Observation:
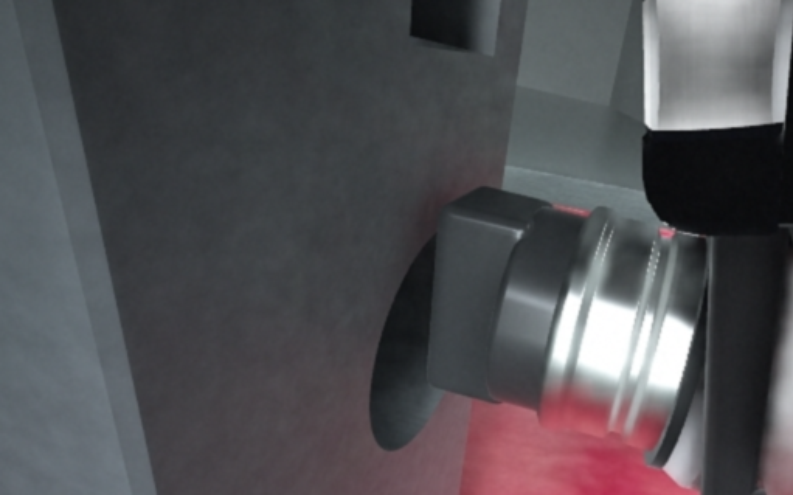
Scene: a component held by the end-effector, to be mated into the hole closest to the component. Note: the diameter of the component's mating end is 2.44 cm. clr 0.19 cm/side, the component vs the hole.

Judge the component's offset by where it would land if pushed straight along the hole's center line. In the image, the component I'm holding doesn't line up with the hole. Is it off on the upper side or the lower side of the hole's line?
upper
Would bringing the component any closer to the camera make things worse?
Yes
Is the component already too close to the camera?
Yes
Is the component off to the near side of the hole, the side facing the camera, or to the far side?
near
